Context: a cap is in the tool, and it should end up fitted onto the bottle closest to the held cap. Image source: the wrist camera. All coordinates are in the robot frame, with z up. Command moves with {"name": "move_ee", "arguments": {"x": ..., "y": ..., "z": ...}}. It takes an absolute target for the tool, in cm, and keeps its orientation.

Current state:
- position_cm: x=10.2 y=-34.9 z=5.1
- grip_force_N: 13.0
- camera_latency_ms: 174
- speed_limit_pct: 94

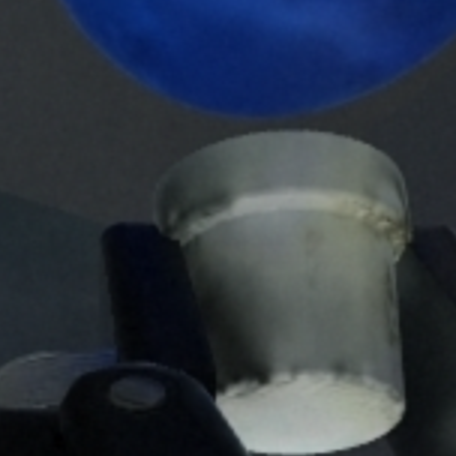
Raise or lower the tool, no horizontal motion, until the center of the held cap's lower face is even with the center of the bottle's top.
{"name": "move_ee", "arguments": {"x": 10.2, "y": -34.9, "z": 3.7}}
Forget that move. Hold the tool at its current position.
{"name": "move_ee", "arguments": {"x": 10.2, "y": -34.9, "z": 5.1}}
